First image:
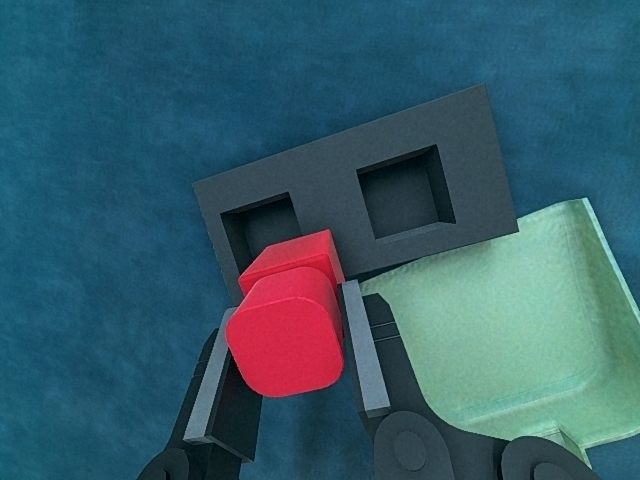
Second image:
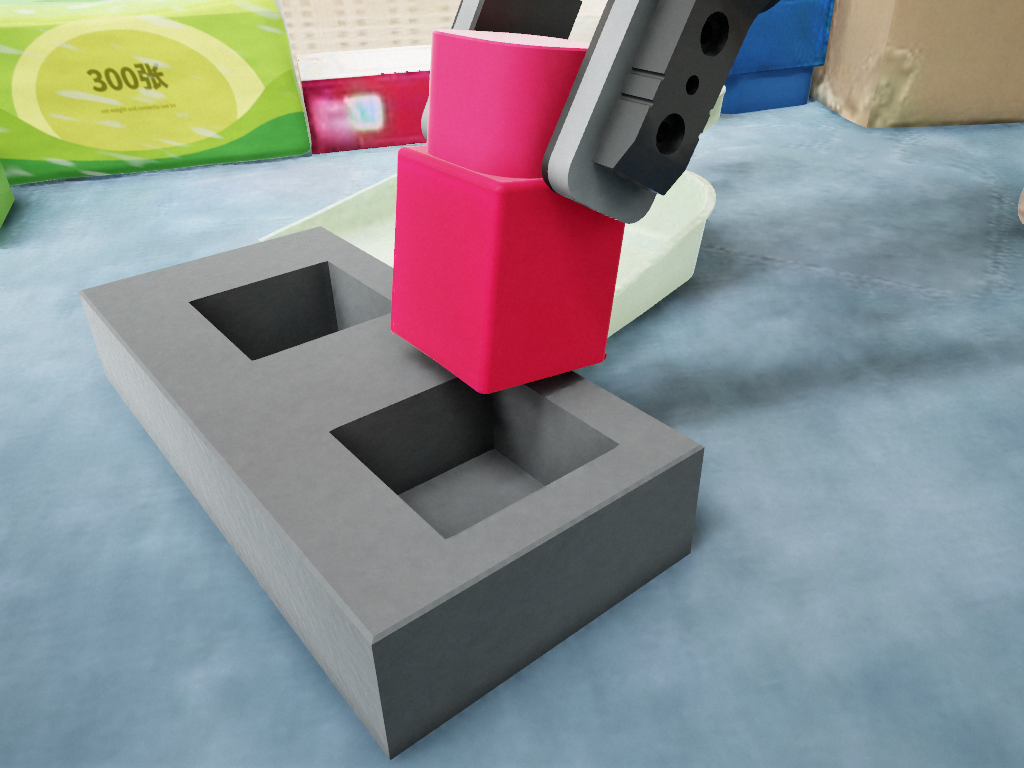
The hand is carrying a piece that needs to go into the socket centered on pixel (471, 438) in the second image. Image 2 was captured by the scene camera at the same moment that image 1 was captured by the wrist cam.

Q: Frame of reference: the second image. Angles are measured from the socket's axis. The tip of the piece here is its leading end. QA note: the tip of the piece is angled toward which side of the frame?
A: Left

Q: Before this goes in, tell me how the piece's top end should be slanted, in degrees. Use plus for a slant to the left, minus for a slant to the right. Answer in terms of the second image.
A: +7°

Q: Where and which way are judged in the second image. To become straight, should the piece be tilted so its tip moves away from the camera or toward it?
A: It should be tilted so its tip moves away from the camera.

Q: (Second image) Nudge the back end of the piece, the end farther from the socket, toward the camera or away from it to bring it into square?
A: Toward the camera

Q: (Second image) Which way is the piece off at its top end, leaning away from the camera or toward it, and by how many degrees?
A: Away from the camera, 5°

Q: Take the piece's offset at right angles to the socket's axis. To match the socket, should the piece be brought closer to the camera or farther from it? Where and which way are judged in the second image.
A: Closer

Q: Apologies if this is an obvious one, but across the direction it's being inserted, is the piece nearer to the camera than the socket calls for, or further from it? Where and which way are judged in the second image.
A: further

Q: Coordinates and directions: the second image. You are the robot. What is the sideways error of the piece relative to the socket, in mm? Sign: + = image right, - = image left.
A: +5.6 mm
